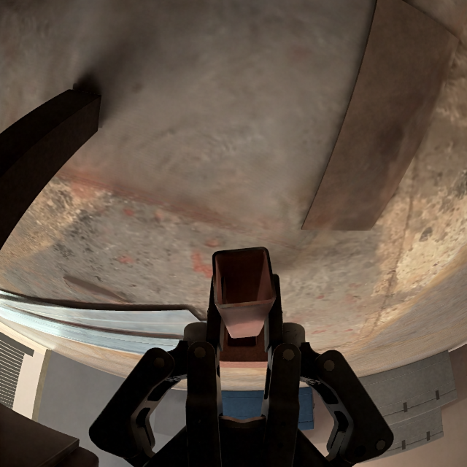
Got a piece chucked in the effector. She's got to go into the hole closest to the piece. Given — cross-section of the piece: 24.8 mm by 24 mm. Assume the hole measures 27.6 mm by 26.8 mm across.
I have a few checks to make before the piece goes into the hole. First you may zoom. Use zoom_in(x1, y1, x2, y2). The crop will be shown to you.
zoom_in(170, 230, 300, 360)
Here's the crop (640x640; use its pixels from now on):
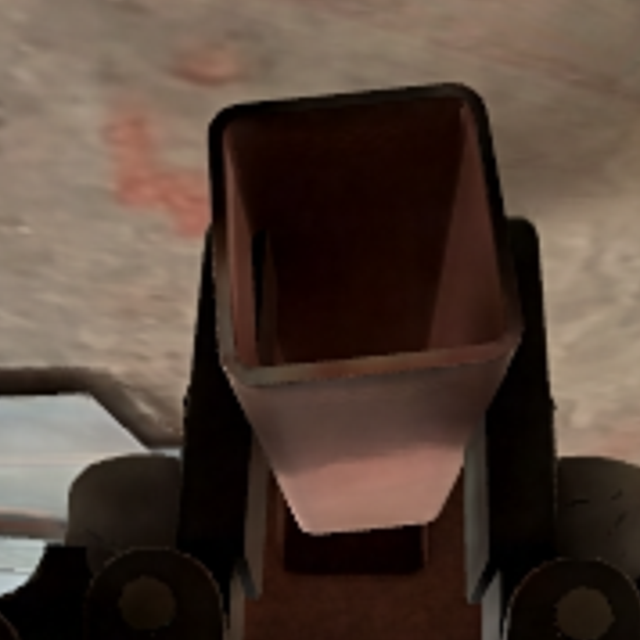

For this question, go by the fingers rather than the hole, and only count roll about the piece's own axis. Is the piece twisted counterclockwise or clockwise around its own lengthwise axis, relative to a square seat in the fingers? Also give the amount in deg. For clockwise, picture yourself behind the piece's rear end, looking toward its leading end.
7 deg counterclockwise

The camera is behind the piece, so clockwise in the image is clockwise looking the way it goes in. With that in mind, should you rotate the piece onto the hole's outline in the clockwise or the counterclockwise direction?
Rotate it in the clockwise direction.

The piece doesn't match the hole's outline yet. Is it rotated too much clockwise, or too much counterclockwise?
It's rotated too much counterclockwise.

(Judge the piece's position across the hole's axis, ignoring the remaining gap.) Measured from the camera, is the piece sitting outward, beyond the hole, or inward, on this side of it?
Outward

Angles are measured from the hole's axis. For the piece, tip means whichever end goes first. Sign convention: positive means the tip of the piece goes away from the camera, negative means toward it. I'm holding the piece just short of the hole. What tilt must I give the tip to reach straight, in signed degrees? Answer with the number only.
-10

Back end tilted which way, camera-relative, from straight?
Toward the camera.
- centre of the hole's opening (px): (351, 502)
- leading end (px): (363, 457)
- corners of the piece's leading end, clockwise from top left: (286, 394), (425, 380), (443, 520), (298, 535)
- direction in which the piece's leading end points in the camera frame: [0.04, 0.53, 0.85]
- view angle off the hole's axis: 18 deg
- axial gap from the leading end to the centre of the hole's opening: 18 mm
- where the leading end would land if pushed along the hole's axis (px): (364, 489)
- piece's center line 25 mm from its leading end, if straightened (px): (361, 401)
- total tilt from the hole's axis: 10 deg
